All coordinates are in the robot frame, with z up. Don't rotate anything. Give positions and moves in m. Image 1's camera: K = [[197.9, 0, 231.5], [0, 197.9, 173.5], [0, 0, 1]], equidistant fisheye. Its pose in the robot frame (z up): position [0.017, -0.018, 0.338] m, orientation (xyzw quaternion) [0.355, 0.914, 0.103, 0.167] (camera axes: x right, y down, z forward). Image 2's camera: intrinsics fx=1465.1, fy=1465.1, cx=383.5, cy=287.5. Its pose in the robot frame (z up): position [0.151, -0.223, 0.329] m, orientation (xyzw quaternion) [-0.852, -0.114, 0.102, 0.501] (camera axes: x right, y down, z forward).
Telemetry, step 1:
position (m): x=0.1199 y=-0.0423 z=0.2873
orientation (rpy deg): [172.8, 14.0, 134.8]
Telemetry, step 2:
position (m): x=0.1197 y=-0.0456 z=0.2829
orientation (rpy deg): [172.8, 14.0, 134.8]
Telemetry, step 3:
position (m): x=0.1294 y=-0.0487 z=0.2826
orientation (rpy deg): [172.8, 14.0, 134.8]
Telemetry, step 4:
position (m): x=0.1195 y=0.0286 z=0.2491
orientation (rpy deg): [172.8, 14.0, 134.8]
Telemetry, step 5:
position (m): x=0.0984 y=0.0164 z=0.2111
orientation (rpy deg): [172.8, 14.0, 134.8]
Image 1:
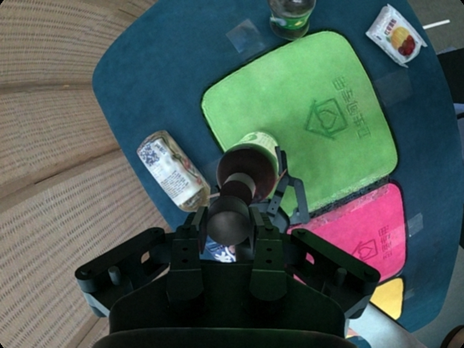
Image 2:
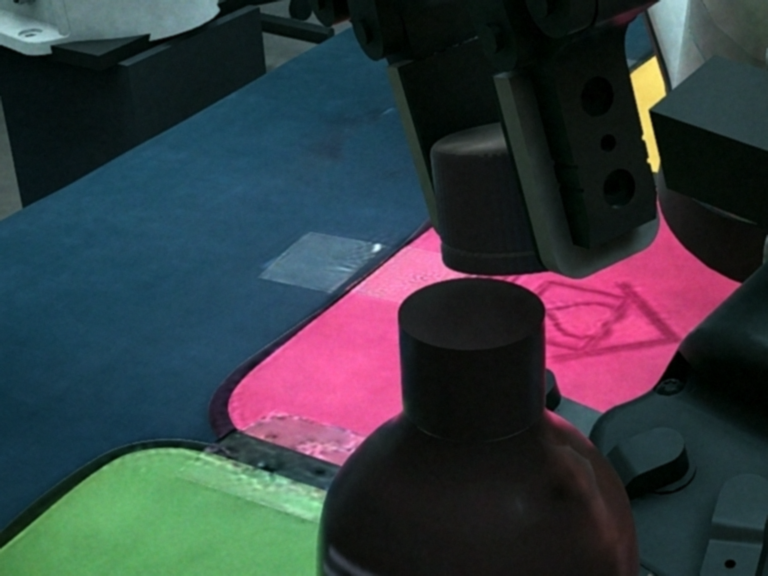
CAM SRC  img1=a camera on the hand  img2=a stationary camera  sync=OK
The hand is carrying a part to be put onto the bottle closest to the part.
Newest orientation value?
[172.8, 14.0, 134.8]
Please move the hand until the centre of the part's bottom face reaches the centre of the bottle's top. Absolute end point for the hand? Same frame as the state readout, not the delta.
x=0.0880 y=0.0112 z=0.2006
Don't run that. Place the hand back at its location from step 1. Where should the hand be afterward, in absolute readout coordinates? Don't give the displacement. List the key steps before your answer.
Now at x=0.0984 y=0.0164 z=0.2111
Move by x=0.0215 y=-0.0587 z=0.0762
x: 0.0984 + 0.0215 = 0.1199
y: 0.0164 - 0.0587 = -0.0423
z: 0.2111 + 0.0762 = 0.2873
So: x=0.1199 y=-0.0423 z=0.2873
